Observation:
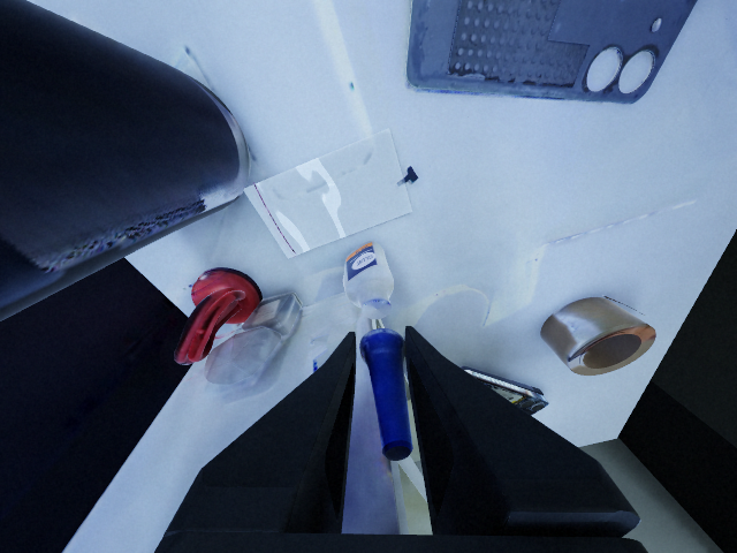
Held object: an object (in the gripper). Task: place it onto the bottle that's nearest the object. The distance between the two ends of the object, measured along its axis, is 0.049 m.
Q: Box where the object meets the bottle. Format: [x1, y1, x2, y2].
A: [220, 230, 500, 510]
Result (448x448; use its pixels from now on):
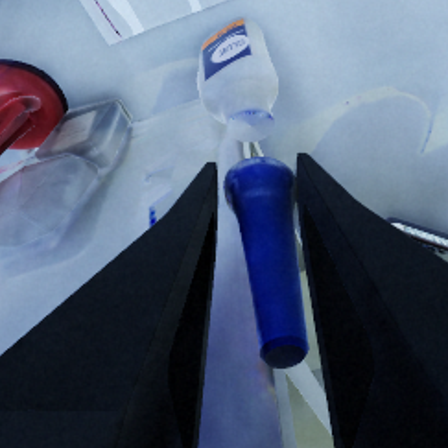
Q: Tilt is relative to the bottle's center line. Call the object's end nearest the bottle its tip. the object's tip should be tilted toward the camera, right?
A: yes
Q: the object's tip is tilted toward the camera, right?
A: no
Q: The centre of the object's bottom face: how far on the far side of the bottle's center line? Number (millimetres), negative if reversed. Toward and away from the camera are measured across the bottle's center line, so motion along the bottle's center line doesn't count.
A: 2.1
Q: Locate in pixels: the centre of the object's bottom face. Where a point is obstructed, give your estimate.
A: [259, 182]
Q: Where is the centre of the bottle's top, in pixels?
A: [250, 125]
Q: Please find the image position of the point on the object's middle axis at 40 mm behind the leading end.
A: [279, 312]
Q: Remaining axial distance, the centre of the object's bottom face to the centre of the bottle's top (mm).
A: 25.4 mm
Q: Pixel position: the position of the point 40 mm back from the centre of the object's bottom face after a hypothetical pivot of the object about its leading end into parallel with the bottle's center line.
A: [282, 324]
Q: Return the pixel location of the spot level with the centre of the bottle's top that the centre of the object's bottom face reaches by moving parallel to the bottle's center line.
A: [250, 130]
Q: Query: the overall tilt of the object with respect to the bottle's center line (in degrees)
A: 6.8°
